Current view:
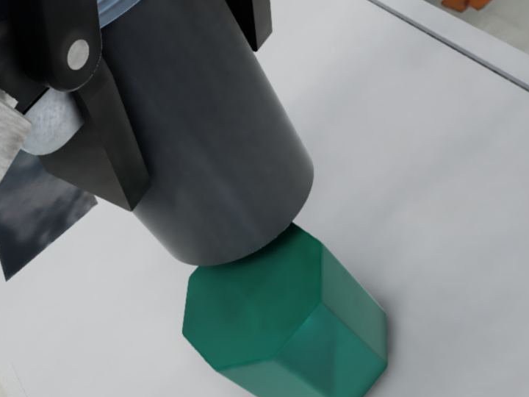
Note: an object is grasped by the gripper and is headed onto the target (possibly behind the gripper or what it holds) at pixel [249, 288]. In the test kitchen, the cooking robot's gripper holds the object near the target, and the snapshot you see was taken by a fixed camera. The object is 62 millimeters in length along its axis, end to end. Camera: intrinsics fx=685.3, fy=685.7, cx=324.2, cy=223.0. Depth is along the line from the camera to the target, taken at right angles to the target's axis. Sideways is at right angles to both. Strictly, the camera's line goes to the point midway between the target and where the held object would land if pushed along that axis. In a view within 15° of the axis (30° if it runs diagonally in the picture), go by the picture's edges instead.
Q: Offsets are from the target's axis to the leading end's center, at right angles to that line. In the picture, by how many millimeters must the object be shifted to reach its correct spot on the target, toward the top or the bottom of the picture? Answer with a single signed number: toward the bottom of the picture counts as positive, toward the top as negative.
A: +13.9 mm

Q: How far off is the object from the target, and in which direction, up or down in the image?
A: 13.9 mm up

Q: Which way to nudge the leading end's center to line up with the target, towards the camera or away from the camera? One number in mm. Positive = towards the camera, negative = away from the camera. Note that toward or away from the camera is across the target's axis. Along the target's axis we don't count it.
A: 20.0

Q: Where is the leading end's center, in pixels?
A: (237, 199)

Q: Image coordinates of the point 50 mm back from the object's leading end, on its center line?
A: (122, 38)

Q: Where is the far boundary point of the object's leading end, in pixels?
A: (200, 169)

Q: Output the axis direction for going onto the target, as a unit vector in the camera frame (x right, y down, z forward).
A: [0.44, 0.51, 0.74]

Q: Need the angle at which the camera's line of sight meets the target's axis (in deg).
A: 43 degrees

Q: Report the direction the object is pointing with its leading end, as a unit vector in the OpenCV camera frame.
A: [0.38, 0.63, 0.68]

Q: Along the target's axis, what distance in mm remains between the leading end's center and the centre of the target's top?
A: 4.1 mm

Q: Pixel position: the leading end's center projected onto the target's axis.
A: (240, 281)
